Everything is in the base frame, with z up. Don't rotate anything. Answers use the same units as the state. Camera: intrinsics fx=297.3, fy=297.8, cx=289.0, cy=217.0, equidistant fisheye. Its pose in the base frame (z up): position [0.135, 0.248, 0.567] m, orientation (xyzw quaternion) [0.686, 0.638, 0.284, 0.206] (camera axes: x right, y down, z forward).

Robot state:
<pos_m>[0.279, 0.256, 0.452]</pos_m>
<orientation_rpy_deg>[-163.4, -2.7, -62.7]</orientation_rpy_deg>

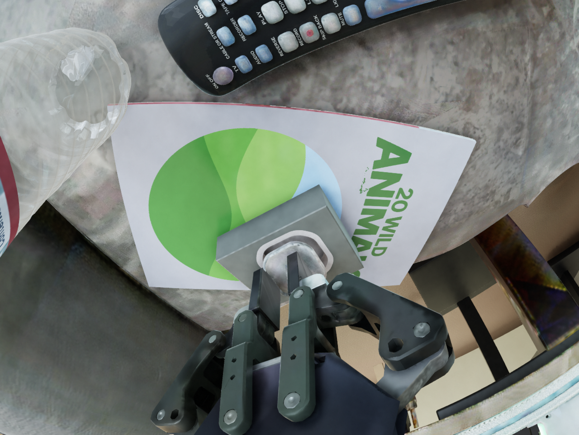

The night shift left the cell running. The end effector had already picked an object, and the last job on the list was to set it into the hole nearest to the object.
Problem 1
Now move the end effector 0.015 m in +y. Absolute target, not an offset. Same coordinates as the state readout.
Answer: [0.279, 0.271, 0.452]
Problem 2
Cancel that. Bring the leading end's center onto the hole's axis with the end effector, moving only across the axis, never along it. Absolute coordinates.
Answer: [0.279, 0.258, 0.452]
